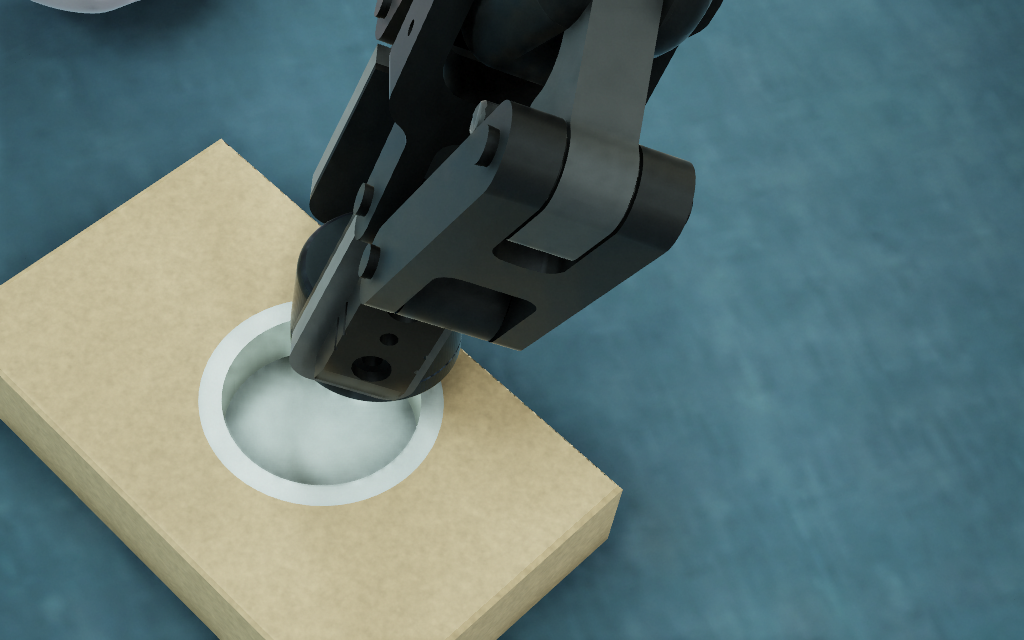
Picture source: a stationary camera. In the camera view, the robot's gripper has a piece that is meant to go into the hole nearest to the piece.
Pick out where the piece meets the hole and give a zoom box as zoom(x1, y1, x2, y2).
zoom(90, 40, 670, 620)
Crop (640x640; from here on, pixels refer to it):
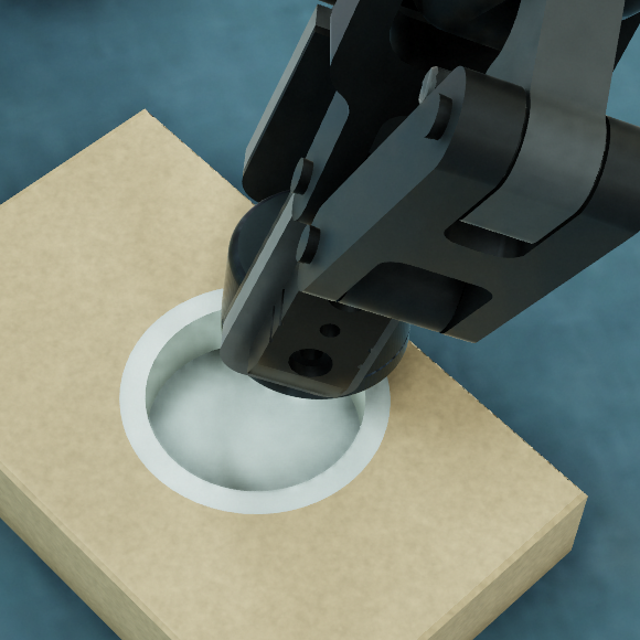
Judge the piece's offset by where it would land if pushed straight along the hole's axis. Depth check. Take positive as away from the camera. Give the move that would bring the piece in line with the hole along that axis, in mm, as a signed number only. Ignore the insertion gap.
-12.0
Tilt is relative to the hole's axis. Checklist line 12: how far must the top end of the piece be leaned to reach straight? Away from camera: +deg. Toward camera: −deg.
-6°
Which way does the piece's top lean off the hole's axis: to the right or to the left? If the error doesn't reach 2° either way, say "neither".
neither
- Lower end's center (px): (315, 327)
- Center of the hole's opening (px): (255, 395)
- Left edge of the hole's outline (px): (145, 388)
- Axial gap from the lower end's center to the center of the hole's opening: 2.9 mm
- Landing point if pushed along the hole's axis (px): (314, 337)
